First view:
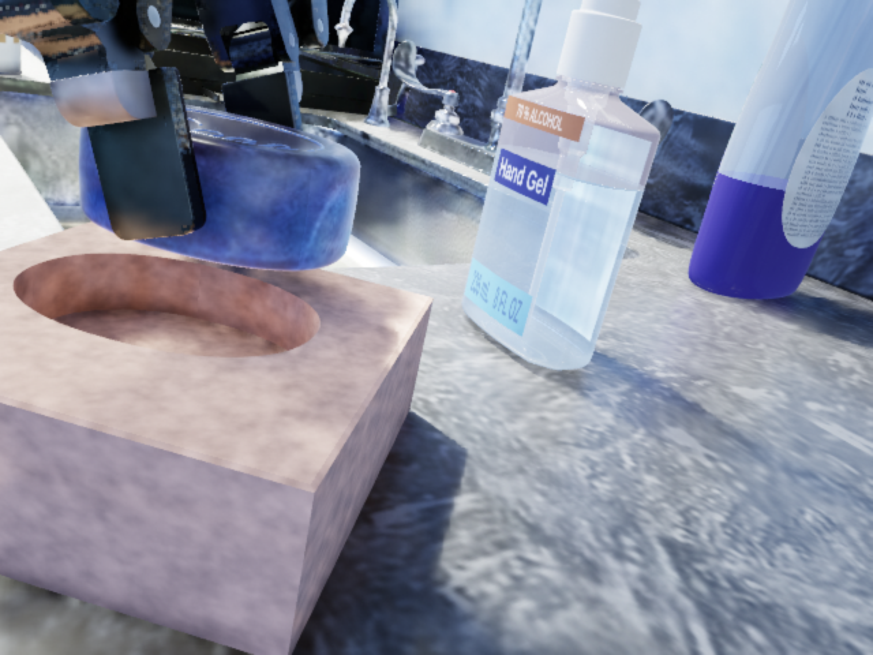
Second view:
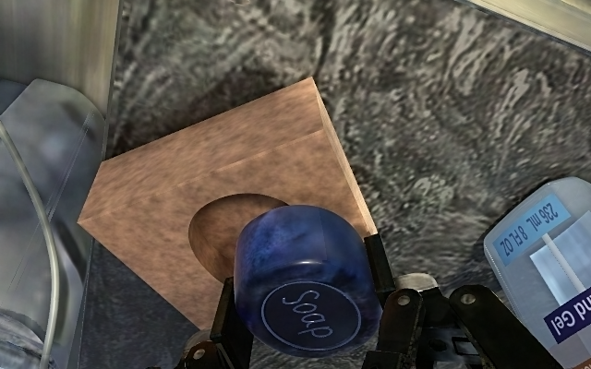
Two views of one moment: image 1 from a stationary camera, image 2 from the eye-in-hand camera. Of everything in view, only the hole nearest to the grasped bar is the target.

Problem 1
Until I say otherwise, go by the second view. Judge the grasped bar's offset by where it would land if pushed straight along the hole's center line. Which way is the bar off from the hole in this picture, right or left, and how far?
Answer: Right, 21 mm
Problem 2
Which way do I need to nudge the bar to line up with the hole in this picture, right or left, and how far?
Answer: Left, 21 mm
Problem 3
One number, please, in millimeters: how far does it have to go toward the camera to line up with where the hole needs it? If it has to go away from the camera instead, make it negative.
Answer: -8 mm
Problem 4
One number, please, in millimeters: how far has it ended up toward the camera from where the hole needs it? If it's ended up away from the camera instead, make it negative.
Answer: +8 mm
